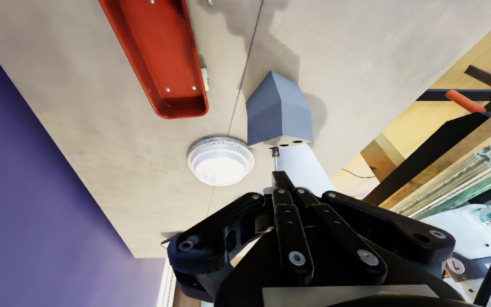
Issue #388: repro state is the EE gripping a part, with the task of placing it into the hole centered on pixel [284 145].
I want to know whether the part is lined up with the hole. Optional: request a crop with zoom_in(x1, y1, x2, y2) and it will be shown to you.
zoom_in(240, 100, 340, 200)
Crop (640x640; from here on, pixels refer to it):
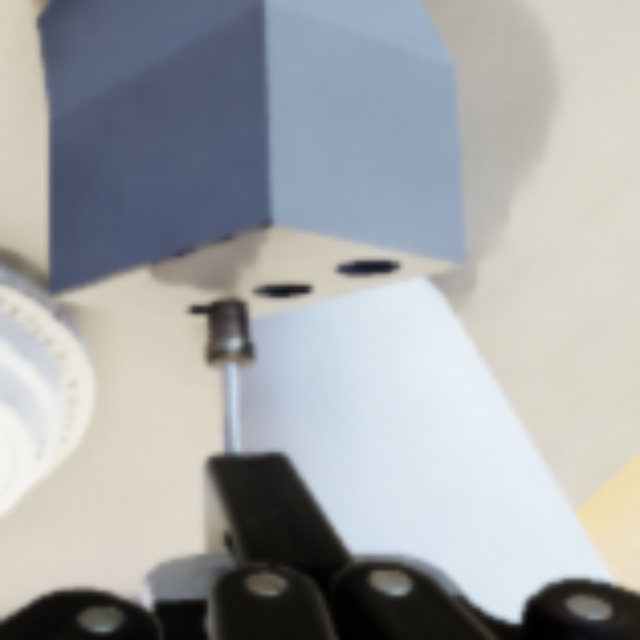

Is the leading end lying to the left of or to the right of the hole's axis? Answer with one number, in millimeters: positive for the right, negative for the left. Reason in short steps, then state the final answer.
Leading end at [227, 306], hole at [283, 290]
Gap along the axis ≈ 3.1 mm
Pushed straight in, it lands at [226, 287]
Its miss has a component of 56.1 px to the left
Scale that way ≈ 6.49 px/mm
Offset = 56.1 / 6.49 = 8.6 mm
Final answer: -8.6
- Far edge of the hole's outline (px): [282, 297]
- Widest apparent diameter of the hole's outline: 62 px
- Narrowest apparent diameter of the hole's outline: 14 px
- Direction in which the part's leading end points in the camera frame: [0.00, -0.94, 0.34]
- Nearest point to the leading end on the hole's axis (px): [283, 309]
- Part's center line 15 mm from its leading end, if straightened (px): [229, 402]
